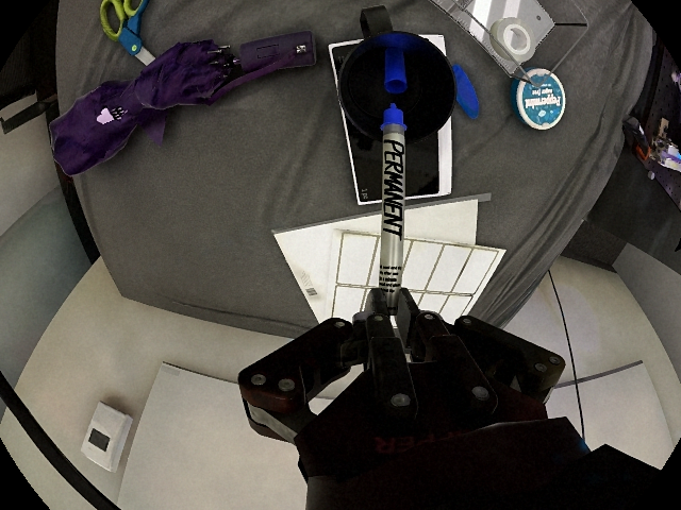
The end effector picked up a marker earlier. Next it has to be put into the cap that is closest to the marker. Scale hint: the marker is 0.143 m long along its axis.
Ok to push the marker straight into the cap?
No. Tilt the marker's back end 11 degrees to the near side, pivoting on its leading end. Move the marker 2.4 mm right and 10.1 mm to the far side. Then guide it straight in.
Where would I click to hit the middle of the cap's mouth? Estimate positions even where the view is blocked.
(395, 86)
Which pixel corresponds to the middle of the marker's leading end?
(393, 103)
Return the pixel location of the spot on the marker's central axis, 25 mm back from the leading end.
(393, 134)
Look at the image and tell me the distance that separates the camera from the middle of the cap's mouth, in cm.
22.3 cm
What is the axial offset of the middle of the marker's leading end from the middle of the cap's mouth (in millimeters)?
28.2
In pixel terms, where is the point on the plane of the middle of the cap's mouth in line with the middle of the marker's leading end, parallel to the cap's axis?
(392, 77)
